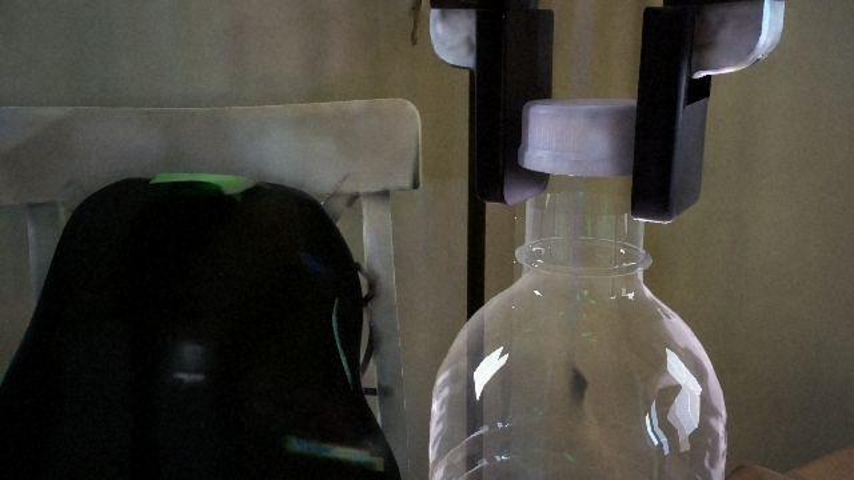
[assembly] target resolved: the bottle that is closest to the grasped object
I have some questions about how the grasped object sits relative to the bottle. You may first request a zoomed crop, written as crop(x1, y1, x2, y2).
crop(440, 80, 730, 370)
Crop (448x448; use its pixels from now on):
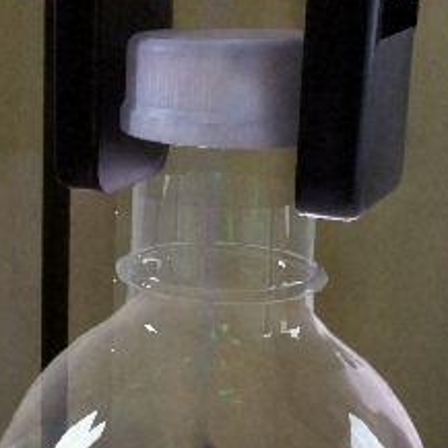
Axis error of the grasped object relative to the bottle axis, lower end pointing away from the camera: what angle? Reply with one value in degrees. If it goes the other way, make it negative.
0
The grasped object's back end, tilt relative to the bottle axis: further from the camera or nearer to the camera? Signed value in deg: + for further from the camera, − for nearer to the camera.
0
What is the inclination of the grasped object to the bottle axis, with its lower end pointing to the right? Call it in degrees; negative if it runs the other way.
0
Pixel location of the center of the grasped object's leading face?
x=232, y=130
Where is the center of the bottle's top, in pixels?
x=220, y=262
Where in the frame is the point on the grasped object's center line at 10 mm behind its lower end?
x=236, y=51
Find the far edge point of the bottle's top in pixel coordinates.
x=221, y=237
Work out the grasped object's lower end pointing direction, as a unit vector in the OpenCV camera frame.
[0.01, 0.97, 0.25]
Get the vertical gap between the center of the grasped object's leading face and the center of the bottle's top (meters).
0.0179
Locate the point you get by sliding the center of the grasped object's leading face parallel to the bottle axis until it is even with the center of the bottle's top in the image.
x=226, y=266
